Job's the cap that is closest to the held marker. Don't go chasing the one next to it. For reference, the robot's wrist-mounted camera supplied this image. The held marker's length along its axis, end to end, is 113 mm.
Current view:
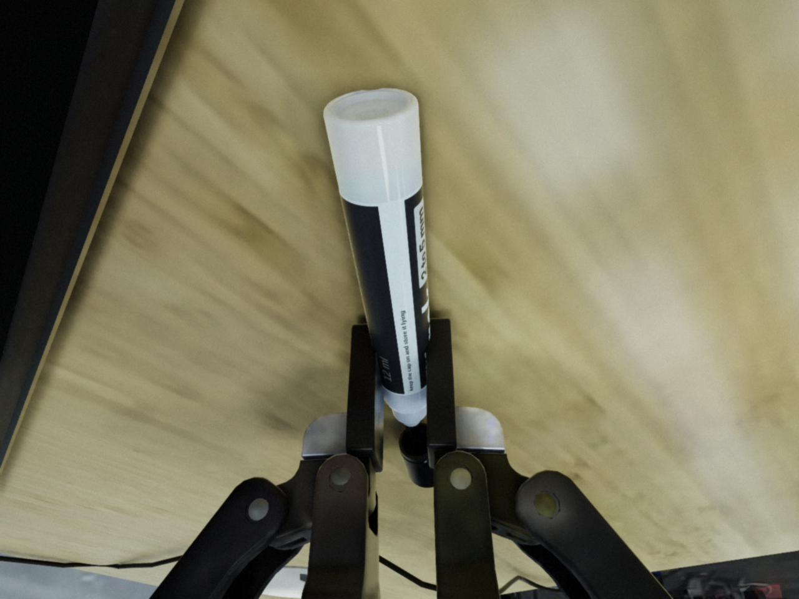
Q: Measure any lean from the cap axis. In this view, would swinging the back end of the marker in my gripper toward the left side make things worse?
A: No
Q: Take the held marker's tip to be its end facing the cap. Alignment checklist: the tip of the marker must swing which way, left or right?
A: right
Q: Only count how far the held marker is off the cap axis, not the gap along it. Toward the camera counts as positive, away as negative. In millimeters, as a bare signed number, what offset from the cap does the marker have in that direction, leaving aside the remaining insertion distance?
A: 3.0
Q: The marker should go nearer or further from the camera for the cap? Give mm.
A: Further, 3.0 mm.
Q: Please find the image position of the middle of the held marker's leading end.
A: (410, 429)
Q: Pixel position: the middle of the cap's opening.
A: (417, 440)
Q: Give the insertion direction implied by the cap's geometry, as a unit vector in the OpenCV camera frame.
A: [0.22, 0.68, 0.69]
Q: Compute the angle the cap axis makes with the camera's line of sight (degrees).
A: 29.1
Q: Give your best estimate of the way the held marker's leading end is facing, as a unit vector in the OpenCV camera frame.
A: [0.09, 0.73, 0.68]
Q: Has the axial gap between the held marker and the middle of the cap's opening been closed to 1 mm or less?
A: No
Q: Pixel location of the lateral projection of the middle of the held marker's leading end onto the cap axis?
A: (409, 421)
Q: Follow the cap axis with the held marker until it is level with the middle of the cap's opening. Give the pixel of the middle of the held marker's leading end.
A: (418, 447)
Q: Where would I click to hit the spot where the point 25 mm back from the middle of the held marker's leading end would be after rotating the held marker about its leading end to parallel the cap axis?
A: (393, 391)
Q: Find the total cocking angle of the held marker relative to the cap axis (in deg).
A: 8.2
